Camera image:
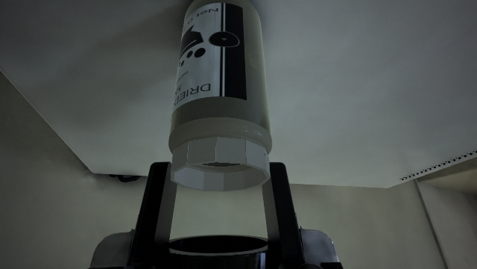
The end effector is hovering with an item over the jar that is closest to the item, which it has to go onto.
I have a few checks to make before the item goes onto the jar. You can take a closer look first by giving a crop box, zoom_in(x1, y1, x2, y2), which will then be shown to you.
zoom_in(160, 99, 330, 269)
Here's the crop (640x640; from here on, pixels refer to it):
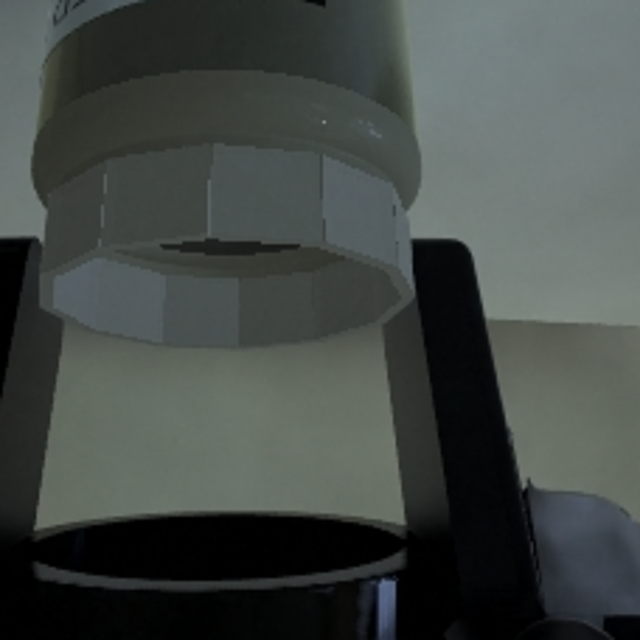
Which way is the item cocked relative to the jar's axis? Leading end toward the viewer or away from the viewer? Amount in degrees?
12 degrees toward
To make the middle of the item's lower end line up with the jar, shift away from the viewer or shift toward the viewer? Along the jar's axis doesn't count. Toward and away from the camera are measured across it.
toward
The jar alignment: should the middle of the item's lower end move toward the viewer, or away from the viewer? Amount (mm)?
8.6 mm toward
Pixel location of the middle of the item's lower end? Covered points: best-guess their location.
(219, 541)
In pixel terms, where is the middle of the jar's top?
(227, 302)
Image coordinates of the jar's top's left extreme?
(37, 302)
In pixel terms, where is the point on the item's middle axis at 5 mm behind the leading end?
(218, 596)
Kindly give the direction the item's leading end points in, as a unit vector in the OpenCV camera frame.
[0.00, -0.96, 0.26]
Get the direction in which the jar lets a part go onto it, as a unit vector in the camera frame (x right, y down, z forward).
[-0.02, -0.88, 0.47]
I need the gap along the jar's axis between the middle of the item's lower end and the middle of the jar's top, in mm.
22.0
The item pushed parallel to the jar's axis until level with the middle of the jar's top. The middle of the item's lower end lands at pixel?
(223, 325)
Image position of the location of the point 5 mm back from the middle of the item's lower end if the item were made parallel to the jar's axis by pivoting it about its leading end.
(218, 597)
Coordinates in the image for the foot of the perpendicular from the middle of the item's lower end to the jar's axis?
(223, 535)
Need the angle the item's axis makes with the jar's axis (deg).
12
